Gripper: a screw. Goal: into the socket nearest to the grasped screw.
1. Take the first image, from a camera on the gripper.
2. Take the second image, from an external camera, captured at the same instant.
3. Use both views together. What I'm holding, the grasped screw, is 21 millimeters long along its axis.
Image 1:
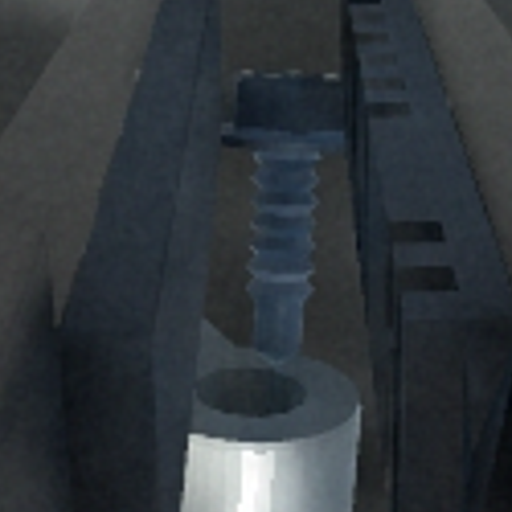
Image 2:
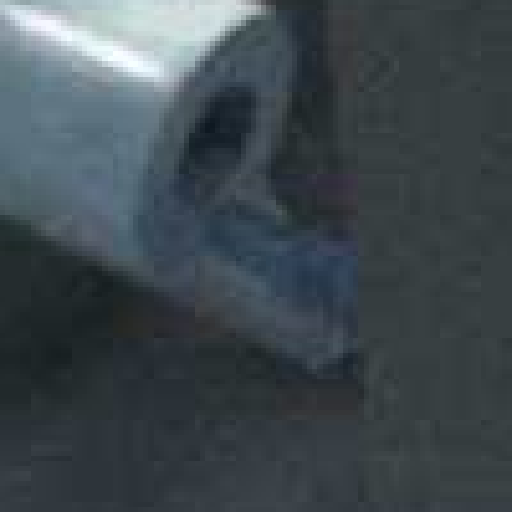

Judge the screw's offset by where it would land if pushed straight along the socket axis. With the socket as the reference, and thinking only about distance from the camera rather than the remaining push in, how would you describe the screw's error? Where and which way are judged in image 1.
Further from the camera than the target

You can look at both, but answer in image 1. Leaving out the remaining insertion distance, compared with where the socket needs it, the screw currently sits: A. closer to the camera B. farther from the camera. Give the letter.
B

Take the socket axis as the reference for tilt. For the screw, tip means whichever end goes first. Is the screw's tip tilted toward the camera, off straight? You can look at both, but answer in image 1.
Yes.

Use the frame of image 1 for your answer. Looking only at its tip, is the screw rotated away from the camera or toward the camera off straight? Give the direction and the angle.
Toward the camera, 8.8°

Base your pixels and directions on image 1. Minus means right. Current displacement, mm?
-1.6 mm

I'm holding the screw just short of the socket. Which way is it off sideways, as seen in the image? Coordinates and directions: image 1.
Right.
